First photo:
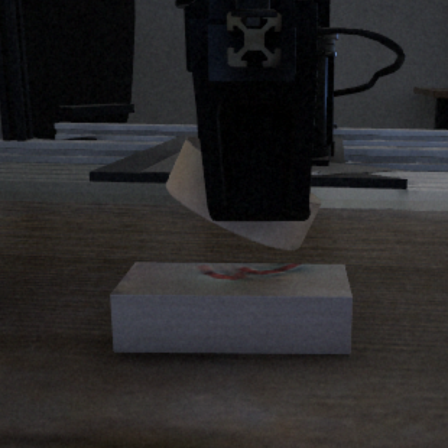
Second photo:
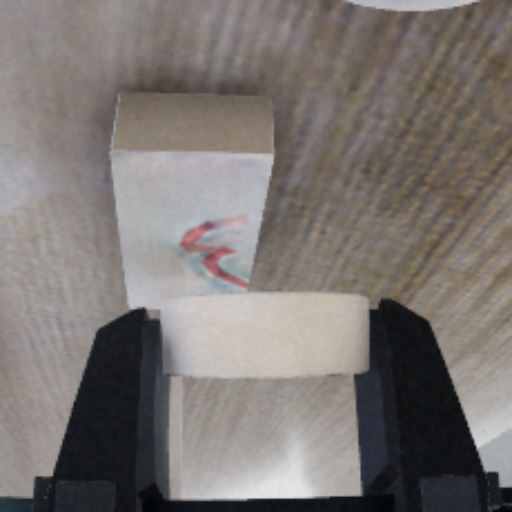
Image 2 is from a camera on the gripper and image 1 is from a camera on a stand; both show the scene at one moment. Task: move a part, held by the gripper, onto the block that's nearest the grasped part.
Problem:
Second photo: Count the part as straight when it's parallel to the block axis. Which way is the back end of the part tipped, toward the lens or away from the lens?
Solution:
Away from the lens

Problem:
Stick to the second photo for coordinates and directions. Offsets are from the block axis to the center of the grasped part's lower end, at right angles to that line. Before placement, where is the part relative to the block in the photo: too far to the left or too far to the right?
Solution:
It's too far to the right.

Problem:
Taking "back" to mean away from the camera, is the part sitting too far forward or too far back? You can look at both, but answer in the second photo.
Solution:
too far forward

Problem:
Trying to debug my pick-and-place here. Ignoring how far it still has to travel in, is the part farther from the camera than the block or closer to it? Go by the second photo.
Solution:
Closer

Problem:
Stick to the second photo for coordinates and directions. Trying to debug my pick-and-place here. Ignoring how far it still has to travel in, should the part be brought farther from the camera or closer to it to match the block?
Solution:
Farther
